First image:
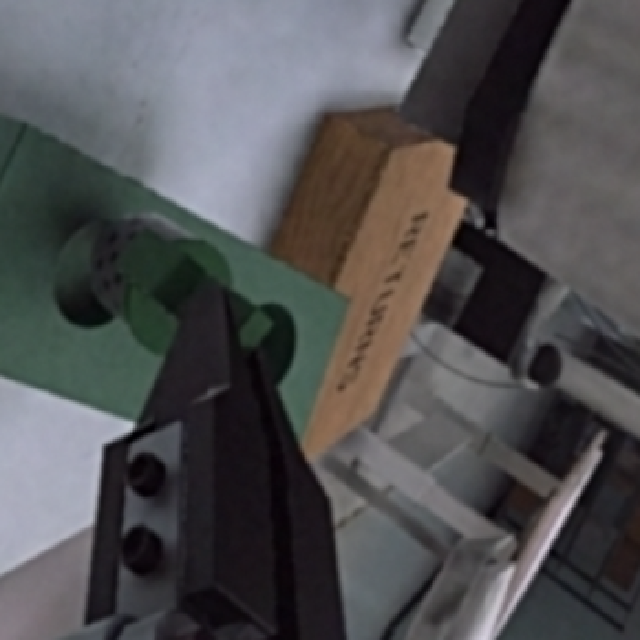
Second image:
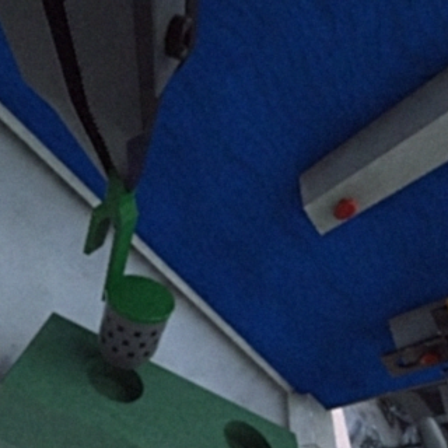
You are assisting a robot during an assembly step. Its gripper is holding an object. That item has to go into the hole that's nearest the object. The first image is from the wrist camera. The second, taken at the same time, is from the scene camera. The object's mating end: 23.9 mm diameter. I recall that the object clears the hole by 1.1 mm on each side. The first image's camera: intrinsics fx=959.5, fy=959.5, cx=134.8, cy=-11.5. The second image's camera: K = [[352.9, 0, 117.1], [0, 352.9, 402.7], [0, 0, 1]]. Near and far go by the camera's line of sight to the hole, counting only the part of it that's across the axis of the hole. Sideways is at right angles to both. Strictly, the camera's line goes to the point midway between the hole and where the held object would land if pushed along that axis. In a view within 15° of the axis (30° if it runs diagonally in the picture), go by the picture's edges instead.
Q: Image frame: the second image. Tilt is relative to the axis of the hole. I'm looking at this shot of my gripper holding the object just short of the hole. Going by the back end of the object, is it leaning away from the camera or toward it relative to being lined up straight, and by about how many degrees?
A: Toward the camera, 9°
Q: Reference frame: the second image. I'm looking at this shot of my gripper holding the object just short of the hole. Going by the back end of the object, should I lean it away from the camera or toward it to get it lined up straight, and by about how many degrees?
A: Away from the camera, 9°
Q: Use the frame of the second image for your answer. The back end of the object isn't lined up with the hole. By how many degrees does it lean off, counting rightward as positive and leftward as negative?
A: -9°
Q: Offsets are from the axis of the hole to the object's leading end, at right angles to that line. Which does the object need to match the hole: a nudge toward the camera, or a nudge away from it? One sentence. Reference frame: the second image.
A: It needs a nudge toward the camera.
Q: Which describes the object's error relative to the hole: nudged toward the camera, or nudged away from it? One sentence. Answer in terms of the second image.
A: It's nudged away from the camera.
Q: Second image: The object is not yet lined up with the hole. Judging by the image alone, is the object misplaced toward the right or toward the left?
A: Toward the left
